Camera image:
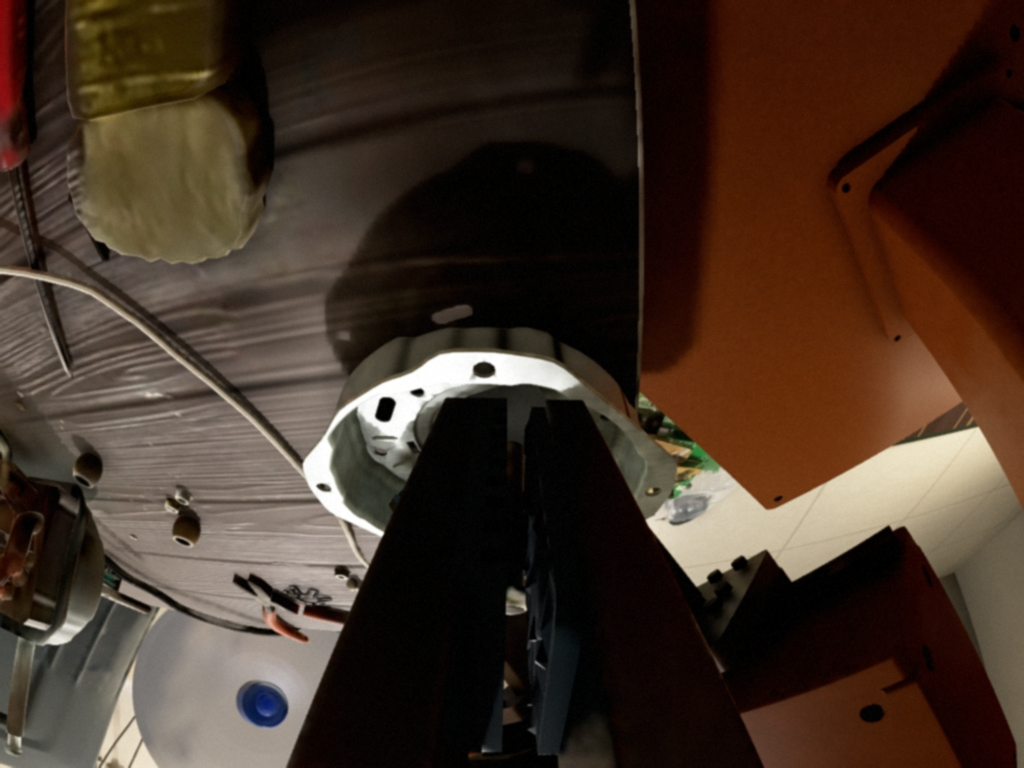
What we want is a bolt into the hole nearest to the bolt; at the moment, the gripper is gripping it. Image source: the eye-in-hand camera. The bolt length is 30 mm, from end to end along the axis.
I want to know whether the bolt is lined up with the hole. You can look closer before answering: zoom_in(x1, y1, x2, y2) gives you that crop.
zoom_in(390, 270, 730, 610)
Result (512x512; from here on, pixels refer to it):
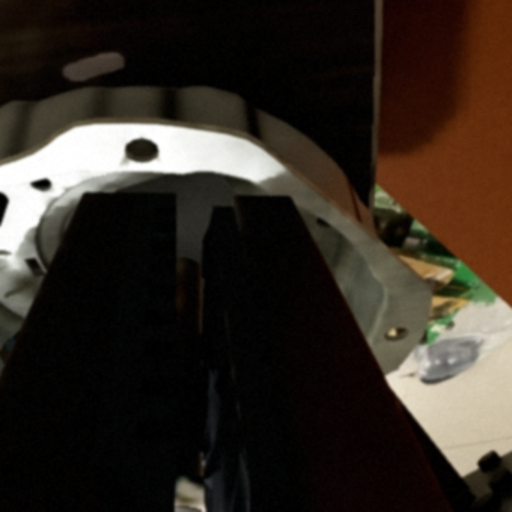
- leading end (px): (183, 264)
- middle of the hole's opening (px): (142, 150)
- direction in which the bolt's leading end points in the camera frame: [0.01, -0.72, 0.69]

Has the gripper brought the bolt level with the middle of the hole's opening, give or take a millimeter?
no
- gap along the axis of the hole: 17.4 mm
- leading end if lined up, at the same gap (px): (137, 255)

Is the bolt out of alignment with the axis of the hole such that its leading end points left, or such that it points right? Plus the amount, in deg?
1° right

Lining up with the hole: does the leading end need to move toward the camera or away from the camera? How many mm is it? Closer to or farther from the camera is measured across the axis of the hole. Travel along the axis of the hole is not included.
1.7 mm toward

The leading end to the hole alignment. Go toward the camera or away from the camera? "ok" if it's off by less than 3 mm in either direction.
ok

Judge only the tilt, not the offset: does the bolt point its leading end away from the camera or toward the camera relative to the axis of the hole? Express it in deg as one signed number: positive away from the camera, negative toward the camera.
0
